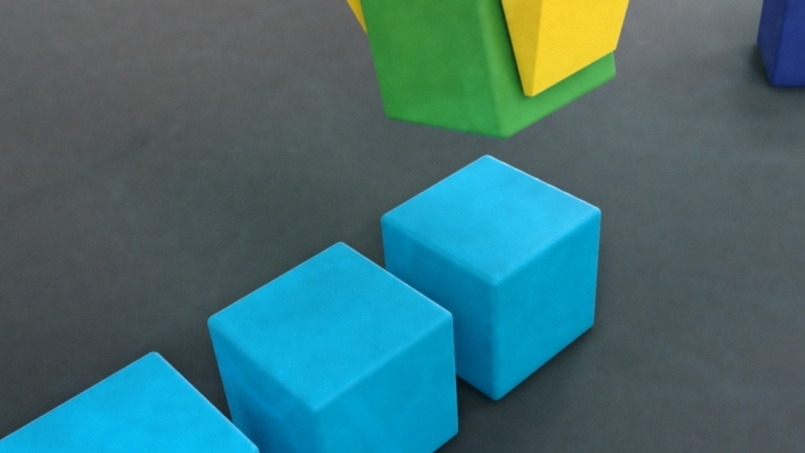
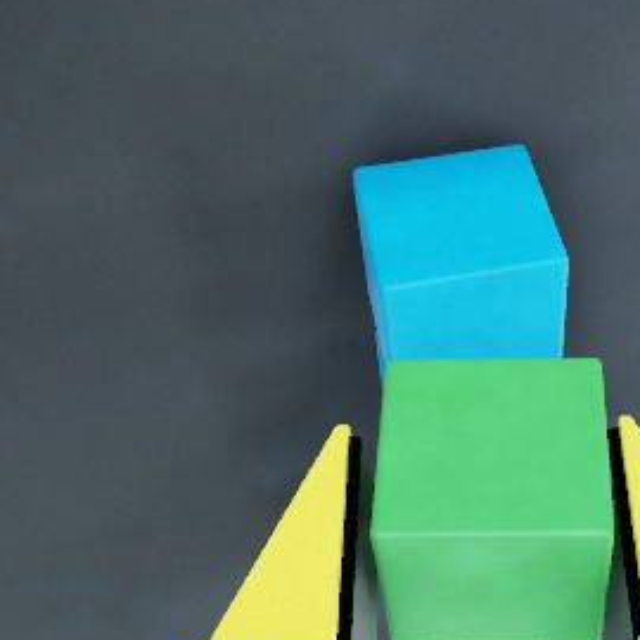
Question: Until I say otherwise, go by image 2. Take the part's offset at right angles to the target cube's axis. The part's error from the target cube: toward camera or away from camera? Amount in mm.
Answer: Toward camera, 5.3 mm.

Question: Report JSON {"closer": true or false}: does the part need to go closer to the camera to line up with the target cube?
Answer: {"closer": false}

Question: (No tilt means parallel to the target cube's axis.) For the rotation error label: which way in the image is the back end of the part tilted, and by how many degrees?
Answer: Left, 13°

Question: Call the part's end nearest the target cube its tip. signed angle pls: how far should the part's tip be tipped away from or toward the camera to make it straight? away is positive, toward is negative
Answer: -4°

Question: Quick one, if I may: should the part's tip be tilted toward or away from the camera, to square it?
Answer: Toward

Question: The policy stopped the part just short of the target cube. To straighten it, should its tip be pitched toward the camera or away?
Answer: Its tip should be pitched toward the camera.

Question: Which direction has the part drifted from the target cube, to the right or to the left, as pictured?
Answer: It has drifted to the left.
